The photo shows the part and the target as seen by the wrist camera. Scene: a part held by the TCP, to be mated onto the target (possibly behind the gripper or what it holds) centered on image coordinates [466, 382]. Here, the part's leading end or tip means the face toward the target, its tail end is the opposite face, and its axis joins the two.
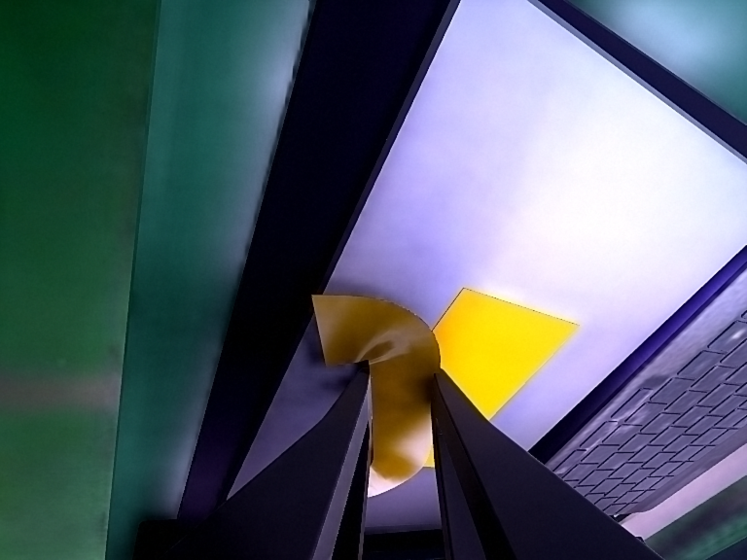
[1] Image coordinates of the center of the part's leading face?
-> [388, 413]
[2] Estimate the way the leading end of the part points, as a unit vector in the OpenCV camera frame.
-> [-0.12, -0.63, 0.77]
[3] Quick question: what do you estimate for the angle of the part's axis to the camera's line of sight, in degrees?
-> 59
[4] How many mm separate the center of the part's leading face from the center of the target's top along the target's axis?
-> 5 mm
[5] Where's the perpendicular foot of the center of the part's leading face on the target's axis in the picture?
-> [472, 394]
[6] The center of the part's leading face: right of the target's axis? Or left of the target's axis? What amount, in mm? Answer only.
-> 27 mm left
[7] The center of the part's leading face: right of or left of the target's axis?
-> Left
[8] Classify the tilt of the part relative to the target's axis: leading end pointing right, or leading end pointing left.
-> Right
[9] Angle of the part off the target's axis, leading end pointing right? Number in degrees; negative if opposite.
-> 7
